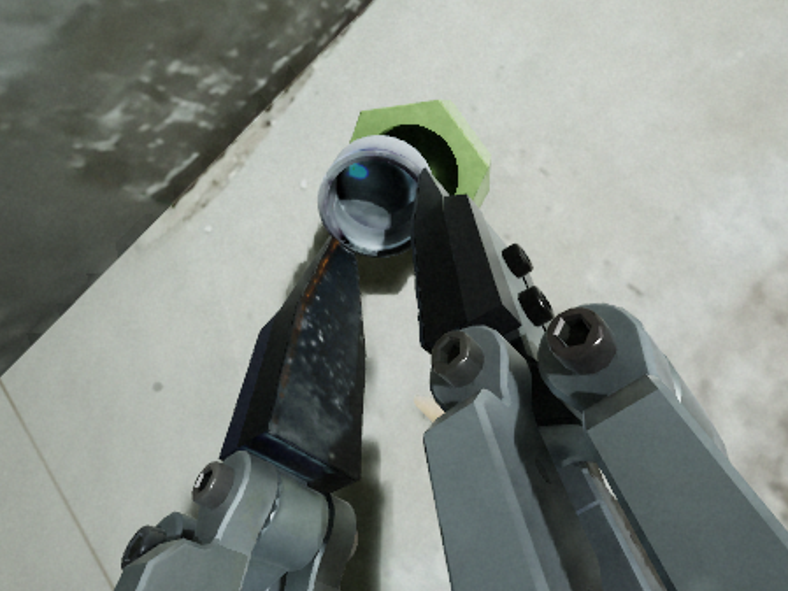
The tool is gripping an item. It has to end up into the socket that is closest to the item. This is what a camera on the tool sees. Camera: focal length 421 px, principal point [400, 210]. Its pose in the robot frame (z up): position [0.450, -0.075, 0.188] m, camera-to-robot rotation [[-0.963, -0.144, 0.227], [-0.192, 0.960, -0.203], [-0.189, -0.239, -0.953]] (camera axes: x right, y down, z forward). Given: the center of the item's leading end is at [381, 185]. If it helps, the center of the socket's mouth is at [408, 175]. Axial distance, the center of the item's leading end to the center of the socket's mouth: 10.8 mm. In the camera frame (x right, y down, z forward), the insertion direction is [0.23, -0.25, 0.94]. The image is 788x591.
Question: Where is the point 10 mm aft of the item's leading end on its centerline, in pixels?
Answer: [376, 199]

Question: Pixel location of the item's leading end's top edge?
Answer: [379, 134]

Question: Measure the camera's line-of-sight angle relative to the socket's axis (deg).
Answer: 16

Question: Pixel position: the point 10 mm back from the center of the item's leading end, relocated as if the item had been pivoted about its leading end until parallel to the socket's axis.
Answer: [370, 193]

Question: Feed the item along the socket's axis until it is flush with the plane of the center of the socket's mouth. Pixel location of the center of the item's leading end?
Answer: [390, 178]

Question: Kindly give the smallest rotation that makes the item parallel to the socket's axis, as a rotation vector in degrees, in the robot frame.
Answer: [10, 9, -4]

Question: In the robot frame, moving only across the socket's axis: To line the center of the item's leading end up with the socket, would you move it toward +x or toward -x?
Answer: -x

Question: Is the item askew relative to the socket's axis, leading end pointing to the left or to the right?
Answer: left

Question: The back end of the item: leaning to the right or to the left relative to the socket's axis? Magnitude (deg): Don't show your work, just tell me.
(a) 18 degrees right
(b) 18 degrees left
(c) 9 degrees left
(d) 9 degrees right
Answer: d

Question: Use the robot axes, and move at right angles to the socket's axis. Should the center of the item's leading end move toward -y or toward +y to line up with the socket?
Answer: -y

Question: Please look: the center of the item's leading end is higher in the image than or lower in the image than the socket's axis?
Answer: lower

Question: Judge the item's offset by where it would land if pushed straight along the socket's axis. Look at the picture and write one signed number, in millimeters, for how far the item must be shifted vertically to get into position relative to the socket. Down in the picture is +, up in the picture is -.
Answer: -1.3 mm

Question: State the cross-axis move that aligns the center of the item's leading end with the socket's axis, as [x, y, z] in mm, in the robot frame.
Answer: [-5.5, -1.7, 0.7]

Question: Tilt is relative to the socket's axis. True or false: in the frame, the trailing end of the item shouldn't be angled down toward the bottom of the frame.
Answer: True
